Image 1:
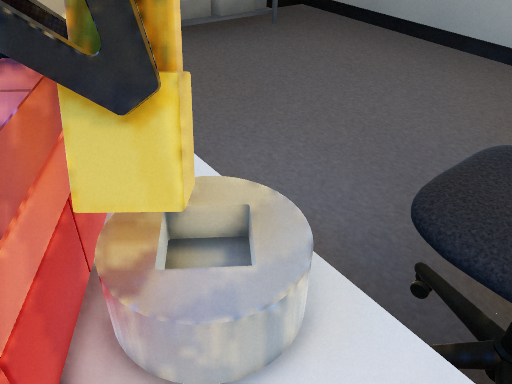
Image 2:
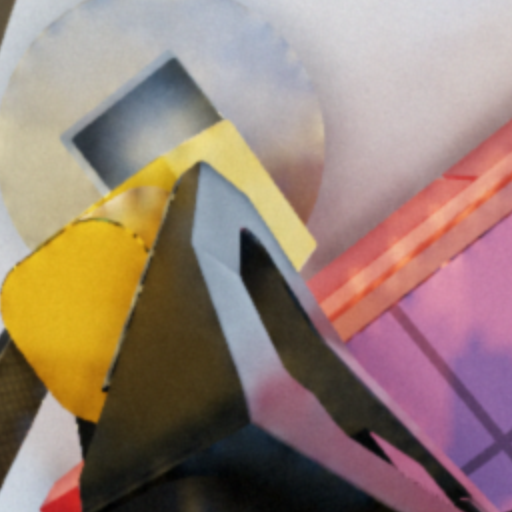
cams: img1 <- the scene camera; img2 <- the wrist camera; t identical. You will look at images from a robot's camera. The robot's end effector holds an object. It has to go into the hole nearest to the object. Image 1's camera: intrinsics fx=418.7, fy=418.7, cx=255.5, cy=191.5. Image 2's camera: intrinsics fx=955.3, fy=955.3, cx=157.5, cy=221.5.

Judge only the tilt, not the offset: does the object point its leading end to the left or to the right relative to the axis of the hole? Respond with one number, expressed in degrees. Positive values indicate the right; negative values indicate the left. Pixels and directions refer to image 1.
-3
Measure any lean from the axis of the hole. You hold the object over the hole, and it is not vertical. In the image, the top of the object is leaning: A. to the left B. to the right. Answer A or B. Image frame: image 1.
B
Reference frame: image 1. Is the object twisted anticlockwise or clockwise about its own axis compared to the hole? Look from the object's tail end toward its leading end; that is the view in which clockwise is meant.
Clockwise
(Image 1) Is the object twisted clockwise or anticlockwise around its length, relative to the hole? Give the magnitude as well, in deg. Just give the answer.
Clockwise, 3°
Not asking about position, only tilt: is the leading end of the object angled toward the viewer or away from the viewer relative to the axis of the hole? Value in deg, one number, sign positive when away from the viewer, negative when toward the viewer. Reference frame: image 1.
-20
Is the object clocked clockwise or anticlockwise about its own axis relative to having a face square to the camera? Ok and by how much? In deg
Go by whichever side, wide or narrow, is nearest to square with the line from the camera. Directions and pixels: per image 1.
Clockwise, 14°
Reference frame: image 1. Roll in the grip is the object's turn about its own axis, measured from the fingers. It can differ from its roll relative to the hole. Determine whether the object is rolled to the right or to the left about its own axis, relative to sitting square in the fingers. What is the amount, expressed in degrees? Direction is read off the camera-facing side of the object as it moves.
Left, 1°
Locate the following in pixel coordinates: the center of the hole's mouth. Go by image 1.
[206, 233]
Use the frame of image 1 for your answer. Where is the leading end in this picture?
[141, 196]
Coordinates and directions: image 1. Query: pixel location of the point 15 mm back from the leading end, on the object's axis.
[137, 149]
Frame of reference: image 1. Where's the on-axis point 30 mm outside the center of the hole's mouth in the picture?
[202, 158]
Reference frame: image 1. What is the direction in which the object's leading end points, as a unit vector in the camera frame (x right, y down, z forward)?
[0.00, 0.96, 0.28]
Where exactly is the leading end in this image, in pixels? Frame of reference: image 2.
[213, 222]
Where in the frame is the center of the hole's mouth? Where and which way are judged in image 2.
[157, 149]
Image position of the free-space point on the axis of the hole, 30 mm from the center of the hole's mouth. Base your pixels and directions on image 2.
[143, 147]
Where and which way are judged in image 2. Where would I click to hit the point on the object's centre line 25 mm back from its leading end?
[171, 258]
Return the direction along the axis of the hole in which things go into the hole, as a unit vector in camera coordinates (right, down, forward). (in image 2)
[0.08, -0.06, 0.99]
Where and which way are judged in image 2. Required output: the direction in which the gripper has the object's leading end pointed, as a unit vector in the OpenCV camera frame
[0.35, -0.26, 0.90]
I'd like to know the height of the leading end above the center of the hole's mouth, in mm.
17.3 mm
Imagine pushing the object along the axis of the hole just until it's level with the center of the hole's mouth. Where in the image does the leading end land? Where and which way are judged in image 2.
[215, 217]
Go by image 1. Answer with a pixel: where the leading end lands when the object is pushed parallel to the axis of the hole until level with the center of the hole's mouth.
[148, 237]
